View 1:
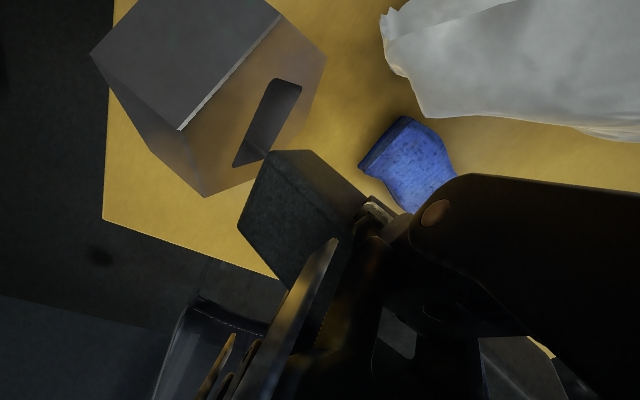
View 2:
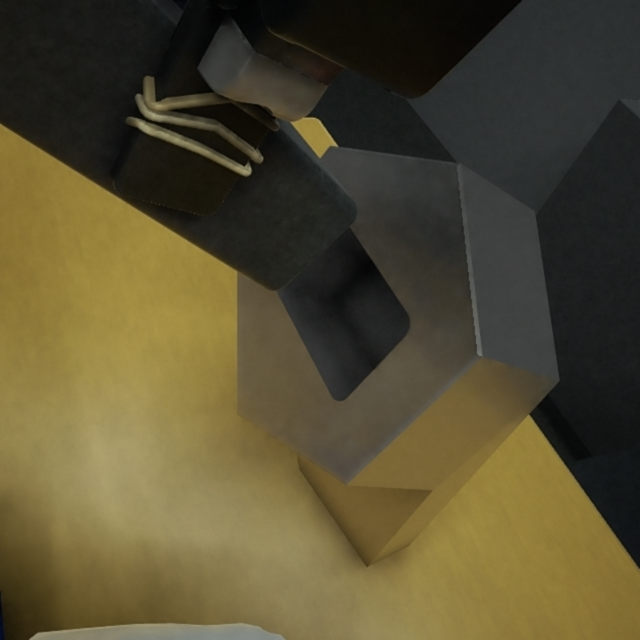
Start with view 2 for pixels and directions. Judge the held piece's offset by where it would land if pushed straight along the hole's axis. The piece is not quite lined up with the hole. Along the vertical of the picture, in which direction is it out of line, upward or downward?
Upward
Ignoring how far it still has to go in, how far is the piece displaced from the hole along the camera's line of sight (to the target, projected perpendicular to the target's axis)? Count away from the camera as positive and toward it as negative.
+10.4 mm
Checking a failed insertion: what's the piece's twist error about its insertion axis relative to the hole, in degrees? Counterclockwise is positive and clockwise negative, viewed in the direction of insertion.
2°
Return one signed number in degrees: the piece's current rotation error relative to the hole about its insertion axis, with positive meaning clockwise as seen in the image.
-2
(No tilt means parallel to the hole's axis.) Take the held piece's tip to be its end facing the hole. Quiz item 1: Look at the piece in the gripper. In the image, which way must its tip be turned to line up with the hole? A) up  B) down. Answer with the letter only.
A
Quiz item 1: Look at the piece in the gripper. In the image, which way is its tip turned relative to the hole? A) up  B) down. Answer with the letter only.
B
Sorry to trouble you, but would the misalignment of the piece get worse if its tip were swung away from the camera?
Yes
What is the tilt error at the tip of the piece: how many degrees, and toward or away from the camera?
10° away from the camera
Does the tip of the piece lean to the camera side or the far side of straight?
It leans to the far side, by 10°.
